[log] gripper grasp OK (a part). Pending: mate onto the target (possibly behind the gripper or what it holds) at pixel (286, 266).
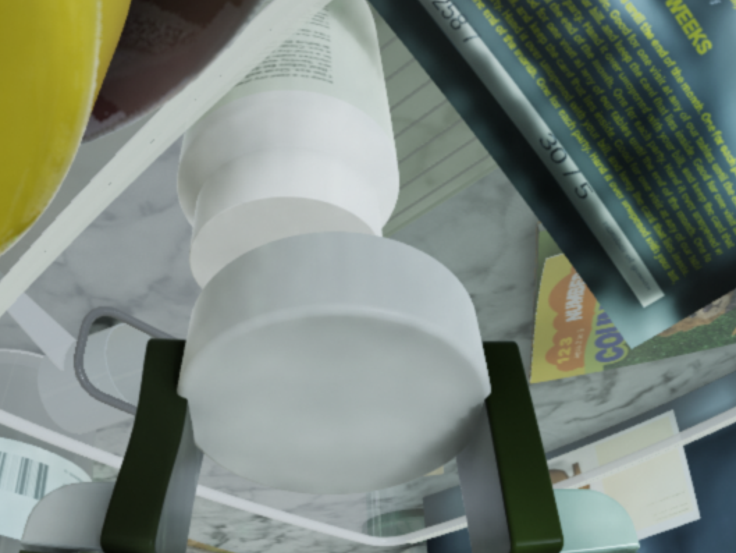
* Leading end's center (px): [333, 343]
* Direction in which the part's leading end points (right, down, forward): [0.01, -0.64, 0.77]
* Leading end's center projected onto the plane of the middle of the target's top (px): [328, 209]
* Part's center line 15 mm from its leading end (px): [333, 417]
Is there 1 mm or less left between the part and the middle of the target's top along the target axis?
No
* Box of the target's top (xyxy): [190, 197, 384, 321]
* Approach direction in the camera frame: [-0.02, -0.76, 0.65]
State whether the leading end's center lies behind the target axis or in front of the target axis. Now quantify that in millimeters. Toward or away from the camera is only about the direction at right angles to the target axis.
In front, 16.7 mm
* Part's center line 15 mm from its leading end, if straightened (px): [336, 425]
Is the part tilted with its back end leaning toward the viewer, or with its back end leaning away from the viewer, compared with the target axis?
Toward
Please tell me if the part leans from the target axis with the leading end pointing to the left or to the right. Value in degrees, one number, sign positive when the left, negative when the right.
-1
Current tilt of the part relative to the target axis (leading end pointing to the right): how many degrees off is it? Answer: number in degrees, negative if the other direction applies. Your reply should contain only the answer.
1
